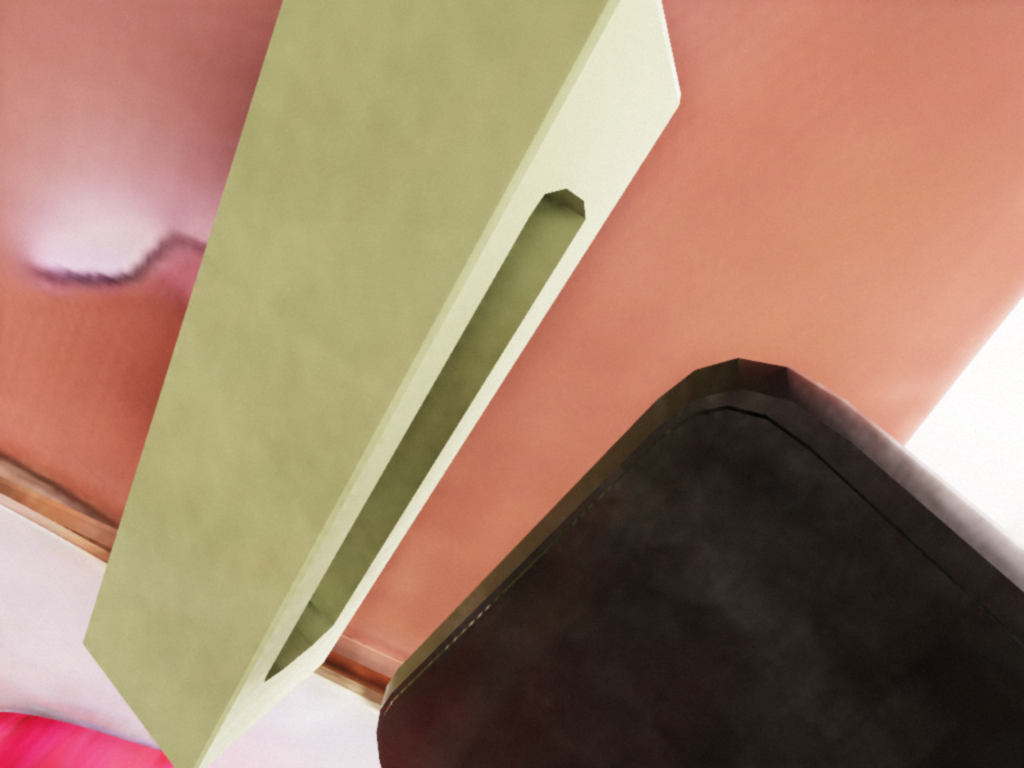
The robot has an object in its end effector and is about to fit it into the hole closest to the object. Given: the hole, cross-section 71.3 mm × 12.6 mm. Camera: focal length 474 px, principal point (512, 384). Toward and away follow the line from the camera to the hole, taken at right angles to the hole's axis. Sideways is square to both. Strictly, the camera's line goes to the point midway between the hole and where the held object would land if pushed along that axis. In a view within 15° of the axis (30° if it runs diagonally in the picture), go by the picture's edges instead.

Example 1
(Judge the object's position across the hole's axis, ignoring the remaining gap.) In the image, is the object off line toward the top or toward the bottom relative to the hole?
Toward the top

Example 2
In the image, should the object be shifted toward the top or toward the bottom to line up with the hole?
Toward the bottom

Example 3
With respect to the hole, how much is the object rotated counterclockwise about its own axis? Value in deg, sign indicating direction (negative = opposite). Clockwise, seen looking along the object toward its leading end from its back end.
+3.4

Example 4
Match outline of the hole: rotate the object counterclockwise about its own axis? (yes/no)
no

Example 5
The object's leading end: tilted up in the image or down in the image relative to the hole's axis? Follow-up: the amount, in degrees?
up, 16.9°

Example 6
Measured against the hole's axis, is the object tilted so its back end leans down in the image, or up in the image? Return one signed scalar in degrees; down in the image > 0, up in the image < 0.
+16.9

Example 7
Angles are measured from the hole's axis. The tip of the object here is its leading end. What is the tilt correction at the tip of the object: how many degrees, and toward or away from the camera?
12.0° toward the camera

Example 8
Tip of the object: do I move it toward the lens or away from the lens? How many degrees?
Toward the lens, 12.0°

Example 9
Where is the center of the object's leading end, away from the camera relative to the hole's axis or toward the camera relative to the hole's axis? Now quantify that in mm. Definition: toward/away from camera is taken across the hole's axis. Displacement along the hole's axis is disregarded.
away, 0.5 mm

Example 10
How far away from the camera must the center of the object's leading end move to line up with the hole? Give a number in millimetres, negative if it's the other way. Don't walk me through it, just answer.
-0.5
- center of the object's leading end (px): (511, 559)
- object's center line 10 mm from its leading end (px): (563, 647)
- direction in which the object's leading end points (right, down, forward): [-0.52, -0.70, 0.49]
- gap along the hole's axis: 15.0 mm
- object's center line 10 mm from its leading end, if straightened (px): (583, 625)
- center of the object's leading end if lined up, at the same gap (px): (501, 570)
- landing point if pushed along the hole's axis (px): (414, 470)
